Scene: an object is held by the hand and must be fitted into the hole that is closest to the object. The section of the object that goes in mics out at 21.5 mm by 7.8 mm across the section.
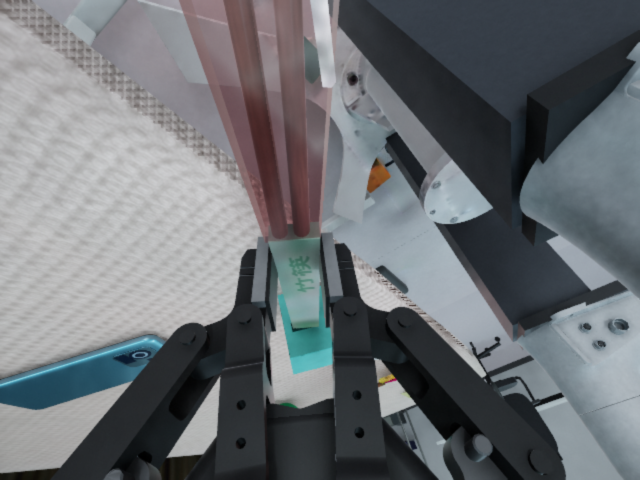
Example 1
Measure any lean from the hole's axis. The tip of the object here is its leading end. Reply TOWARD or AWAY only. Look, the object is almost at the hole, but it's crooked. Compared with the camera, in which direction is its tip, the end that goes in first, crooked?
AWAY
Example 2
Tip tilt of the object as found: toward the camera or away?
As found, the tip is tilted 12° away from the camera.
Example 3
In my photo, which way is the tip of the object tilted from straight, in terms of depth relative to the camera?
Away from the camera
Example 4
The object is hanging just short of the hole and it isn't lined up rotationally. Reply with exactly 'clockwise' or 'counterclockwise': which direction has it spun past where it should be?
clockwise
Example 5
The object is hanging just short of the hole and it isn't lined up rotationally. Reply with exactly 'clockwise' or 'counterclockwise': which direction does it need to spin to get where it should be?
counterclockwise
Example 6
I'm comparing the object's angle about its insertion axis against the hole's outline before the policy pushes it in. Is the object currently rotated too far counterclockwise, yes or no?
No.
